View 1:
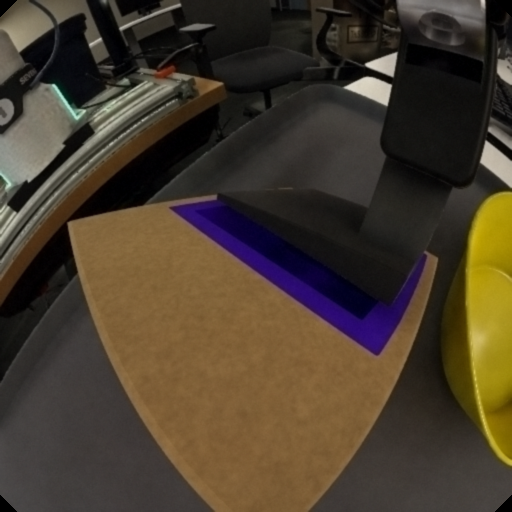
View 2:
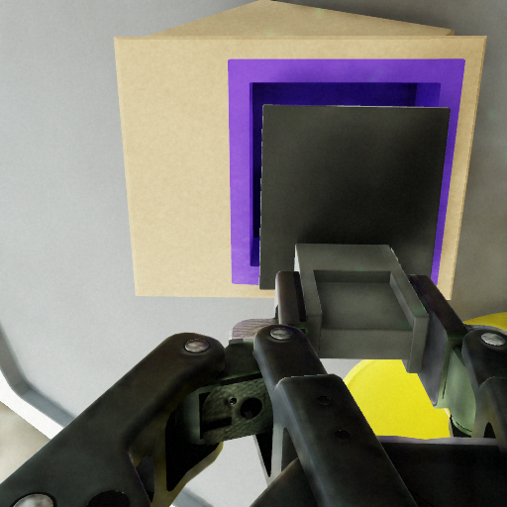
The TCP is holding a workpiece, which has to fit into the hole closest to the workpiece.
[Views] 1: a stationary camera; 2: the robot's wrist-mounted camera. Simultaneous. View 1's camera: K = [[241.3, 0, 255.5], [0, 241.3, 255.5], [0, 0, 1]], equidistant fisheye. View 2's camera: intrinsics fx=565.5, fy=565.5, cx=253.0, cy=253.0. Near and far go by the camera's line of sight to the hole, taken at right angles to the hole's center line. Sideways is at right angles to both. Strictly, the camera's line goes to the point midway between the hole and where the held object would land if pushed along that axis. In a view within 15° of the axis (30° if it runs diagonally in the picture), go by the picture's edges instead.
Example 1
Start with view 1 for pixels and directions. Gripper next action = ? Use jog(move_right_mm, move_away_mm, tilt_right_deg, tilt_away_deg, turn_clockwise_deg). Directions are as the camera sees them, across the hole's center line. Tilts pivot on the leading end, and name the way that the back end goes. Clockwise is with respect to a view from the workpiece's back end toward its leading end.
jog(-5.8, -0.4, -2, -1, -1)
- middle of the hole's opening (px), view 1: [317, 231]
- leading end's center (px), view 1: [336, 226]
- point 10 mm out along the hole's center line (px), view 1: [324, 205]
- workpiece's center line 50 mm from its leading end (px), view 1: [378, 86]
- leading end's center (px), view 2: [347, 199]
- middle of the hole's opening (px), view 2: [339, 181]
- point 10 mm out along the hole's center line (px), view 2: [342, 188]
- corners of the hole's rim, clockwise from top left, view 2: [249, 82], [441, 82], [420, 269], [249, 267]
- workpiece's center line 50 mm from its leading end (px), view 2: [376, 258]
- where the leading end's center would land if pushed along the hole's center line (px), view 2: [346, 195]
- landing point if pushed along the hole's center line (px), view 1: [332, 236]

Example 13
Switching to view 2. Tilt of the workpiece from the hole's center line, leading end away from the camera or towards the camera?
towards

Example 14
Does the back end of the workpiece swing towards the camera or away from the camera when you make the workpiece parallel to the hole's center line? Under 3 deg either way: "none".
none
